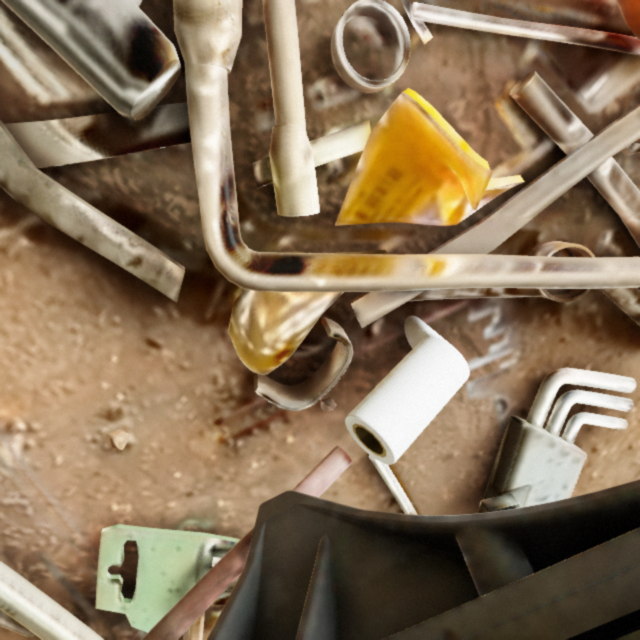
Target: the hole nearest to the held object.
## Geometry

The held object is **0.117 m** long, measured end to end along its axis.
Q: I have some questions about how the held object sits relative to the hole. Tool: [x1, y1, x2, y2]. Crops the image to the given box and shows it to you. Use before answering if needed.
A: [280, 370, 420, 510]
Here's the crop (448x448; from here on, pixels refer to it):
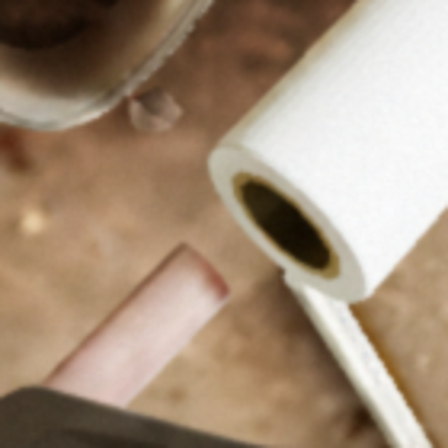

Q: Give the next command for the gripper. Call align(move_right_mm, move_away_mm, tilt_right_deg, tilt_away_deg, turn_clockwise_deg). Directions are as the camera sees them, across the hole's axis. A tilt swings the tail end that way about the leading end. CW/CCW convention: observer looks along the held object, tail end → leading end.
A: align(3.1, 0.2, 1, -3, 0)
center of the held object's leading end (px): (204, 269)
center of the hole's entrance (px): (285, 225)
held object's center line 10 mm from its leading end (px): (138, 336)
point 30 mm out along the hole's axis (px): (96, 430)
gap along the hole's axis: 10 mm
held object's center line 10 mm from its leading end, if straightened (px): (141, 337)
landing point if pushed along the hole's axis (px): (265, 205)
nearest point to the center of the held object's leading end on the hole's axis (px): (224, 291)
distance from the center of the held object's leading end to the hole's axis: 3 mm
